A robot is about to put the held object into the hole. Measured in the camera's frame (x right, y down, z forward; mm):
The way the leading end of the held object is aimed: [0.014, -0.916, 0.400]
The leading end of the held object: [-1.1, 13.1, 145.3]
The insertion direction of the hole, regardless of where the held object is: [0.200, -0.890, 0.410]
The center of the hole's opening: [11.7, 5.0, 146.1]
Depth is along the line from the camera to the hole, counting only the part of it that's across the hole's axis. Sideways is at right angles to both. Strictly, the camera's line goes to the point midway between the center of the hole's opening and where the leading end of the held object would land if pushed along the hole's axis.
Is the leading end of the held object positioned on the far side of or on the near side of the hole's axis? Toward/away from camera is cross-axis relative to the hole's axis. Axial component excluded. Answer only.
Far side

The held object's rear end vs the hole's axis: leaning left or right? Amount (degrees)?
Right, 11°

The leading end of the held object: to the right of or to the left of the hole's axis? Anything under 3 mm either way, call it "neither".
Left

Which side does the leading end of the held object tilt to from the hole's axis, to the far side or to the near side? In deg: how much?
Near side, 1°
